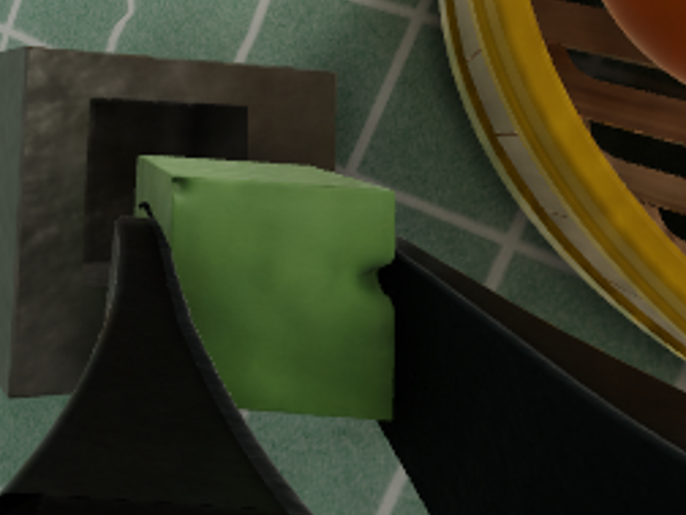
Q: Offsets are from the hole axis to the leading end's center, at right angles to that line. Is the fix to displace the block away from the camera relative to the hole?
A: No

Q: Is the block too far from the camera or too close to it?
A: Too far from the camera, by 8.8 mm.

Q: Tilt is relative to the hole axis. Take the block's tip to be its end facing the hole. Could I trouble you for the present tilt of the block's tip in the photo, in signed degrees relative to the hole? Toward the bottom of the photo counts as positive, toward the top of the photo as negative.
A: -6°

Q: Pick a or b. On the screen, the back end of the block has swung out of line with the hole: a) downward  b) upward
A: a

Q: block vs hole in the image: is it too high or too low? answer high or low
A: low

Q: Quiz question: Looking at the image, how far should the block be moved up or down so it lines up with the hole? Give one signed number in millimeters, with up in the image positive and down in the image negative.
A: +7.5 mm

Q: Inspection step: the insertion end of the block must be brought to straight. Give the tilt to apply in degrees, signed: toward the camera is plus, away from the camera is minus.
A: 17°

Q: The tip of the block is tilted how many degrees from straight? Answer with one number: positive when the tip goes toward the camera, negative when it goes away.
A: -17°

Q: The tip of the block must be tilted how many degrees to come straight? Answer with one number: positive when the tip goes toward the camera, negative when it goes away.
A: +17°
